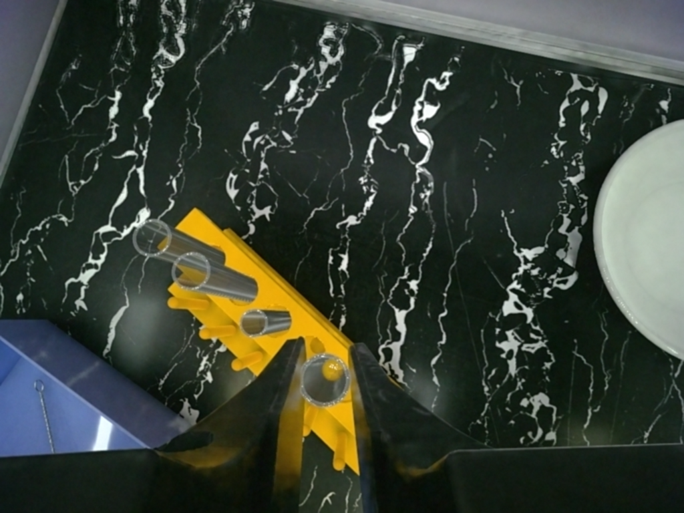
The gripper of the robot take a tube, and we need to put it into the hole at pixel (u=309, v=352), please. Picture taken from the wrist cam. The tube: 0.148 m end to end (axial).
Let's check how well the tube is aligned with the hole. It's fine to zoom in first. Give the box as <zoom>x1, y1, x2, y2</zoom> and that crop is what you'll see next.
<zoom>280, 310, 410, 440</zoom>
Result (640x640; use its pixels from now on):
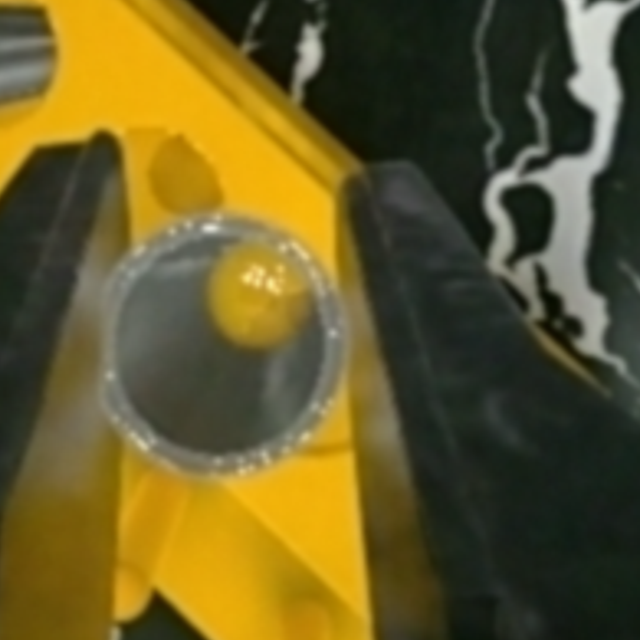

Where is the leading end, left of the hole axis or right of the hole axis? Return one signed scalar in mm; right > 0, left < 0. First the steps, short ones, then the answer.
Leading end at (262, 292), hole at (145, 210)
Gap along the axis ≈ 22.2 mm
Pushed straight in, it lands at (270, 272)
Its miss has a component of 125.3 px right
Scale that way ≈ 7.24 px/mm
Offset = 125.3 / 7.24 = 17.3 mm
So: 17.3

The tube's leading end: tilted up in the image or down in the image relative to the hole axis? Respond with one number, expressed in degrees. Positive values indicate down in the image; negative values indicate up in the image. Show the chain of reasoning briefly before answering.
Leading end at (262, 292)
50 mm back along its center line: (253, 302)
If it were straight, that would be at (238, 350)
The difference has a component of 48.2 px up in the image
At about 9.88 px/mm, that's 48.2 / 9.88 = 4.9 mm
Its tail end leans asin(4.9 / 50) = 6° that way, so its leading end points down in the image
So: 6

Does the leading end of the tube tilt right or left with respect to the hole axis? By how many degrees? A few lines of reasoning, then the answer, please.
Leading end at (262, 292)
50 mm back along its center line: (253, 302)
If it were straight, that would be at (238, 350)
The difference has a component of 15.1 px right
At about 9.59 px/mm, that's 15.1 / 9.59 = 1.6 mm
Its tail end leans asin(1.6 / 50) = 2° that way, so its leading end points left
So: 2° left

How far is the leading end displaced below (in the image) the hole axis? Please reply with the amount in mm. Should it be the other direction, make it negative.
8.3

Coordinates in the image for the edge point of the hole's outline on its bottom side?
(144, 293)

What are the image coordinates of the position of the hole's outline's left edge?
(65, 210)

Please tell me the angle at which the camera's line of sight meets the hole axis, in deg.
7

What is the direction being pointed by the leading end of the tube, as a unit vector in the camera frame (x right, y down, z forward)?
[0.00, 0.23, 0.97]
